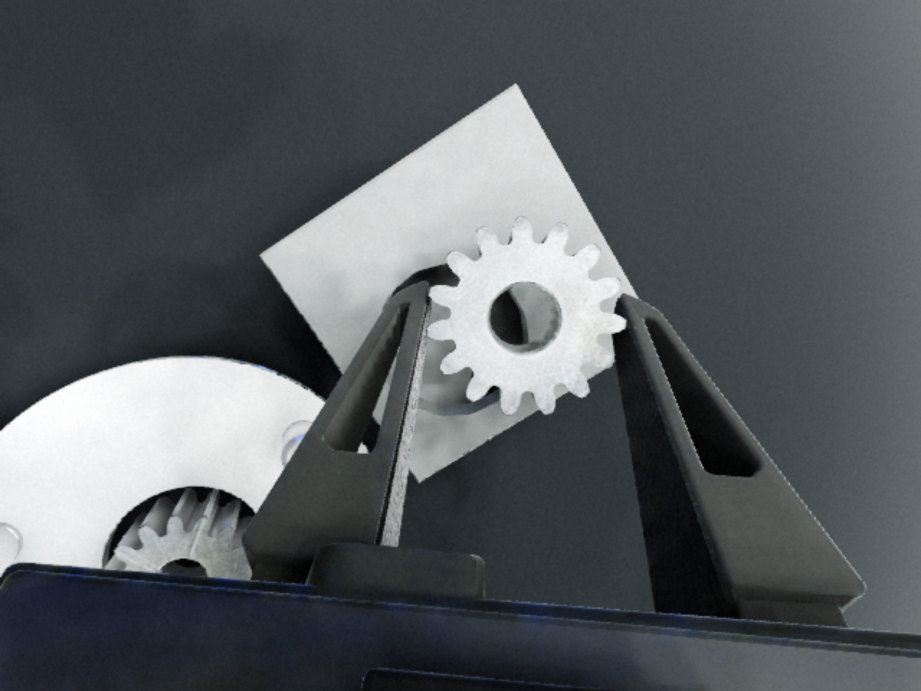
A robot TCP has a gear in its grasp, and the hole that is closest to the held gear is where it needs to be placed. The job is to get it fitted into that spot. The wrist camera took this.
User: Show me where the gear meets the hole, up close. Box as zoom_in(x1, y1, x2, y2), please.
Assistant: zoom_in(240, 60, 720, 540)
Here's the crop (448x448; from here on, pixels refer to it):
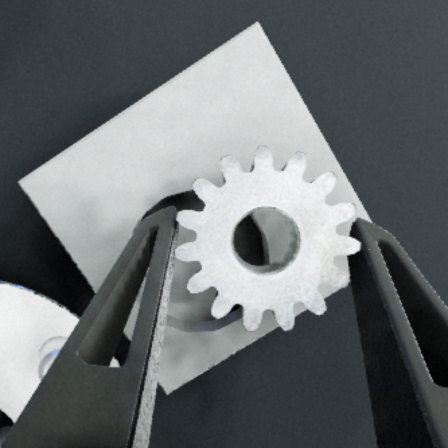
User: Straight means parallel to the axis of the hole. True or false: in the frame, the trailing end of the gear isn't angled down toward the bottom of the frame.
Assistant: True
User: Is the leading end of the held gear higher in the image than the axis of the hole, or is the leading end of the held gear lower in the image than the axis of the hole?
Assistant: higher
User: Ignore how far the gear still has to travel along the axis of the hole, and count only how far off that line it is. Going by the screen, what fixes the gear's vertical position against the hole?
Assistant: Bring it lower
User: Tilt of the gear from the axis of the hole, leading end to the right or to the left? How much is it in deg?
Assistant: 4.5° right
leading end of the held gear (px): (259, 239)
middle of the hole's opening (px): (197, 263)
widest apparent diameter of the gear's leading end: 152 px
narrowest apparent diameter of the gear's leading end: 150 px
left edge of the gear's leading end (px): (183, 239)
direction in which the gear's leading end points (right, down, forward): [0.06, -0.07, 1.00]
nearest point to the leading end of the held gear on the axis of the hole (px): (198, 273)
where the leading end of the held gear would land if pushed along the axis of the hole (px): (252, 233)
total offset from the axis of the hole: 19.5 mm
